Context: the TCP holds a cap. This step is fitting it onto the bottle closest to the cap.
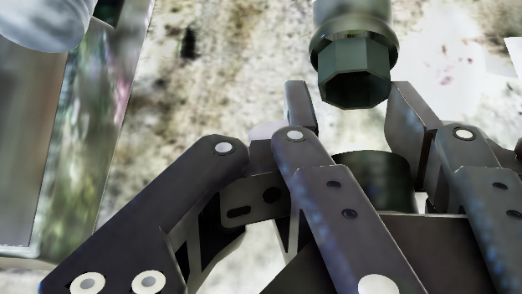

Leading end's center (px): (357, 171)
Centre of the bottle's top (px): (355, 90)
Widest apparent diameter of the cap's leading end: 103 px
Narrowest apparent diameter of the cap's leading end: 39 px
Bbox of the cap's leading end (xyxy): [306, 149, 409, 189]
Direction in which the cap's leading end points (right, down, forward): [-0.02, -0.84, 0.54]
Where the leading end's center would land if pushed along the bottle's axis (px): (354, 91)
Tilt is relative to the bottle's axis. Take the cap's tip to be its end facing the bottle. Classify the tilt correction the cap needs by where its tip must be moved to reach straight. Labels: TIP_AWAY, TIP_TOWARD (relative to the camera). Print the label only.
TIP_AWAY
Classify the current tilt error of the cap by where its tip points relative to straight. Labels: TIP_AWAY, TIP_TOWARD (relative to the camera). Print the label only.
TIP_TOWARD
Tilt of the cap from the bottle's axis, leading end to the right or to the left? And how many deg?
Left, 5°
